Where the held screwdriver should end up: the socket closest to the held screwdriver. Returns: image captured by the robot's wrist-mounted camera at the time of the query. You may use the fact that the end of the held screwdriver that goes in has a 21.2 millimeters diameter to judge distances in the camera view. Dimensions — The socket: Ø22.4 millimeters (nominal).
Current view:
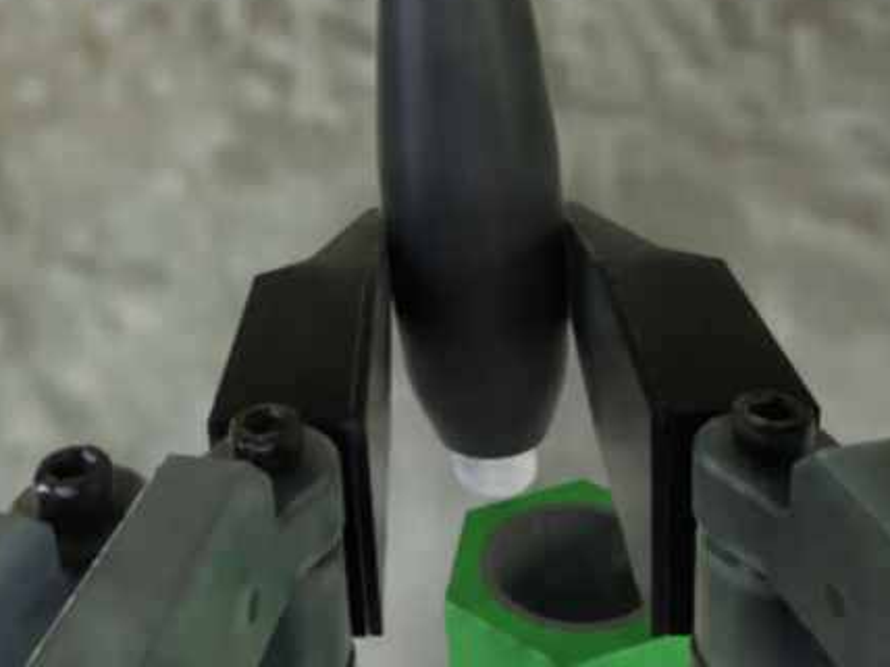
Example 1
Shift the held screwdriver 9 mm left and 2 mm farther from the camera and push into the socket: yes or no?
No. That move goes the wrong way. Swing the held screwdriver's rear end 3 degrees farther from the camera, pivoting on its leading end. Shift the held screwdriver 9 mm right and 2 mm farther from the camera. Then push it straight in.
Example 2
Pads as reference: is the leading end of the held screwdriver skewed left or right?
Right
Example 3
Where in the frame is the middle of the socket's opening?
(575, 561)
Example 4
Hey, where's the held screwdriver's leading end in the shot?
(496, 473)
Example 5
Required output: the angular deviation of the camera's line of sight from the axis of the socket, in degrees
52
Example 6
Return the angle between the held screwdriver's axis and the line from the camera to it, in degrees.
53
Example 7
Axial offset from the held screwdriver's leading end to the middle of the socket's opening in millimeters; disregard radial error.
15 mm
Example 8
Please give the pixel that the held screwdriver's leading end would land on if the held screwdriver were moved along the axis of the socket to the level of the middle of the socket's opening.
(505, 571)
